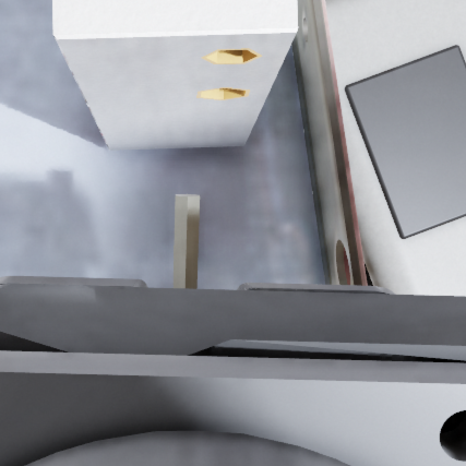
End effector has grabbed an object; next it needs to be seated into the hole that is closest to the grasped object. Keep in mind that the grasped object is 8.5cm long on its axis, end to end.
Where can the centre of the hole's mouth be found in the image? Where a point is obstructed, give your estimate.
x=223, y=94
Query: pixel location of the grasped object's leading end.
x=187, y=195
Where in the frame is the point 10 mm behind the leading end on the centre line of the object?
x=185, y=246
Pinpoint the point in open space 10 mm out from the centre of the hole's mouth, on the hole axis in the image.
x=224, y=146
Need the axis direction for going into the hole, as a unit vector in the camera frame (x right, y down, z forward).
[-0.03, -1.00, 0.02]
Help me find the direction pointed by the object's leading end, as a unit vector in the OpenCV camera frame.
[0.04, -0.98, -0.19]
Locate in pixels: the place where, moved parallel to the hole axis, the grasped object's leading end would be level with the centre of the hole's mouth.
x=184, y=97
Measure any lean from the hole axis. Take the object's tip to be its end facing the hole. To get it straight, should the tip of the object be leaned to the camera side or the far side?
Lean it 12° to the far side.
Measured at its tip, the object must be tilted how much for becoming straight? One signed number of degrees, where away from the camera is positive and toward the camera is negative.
+12°
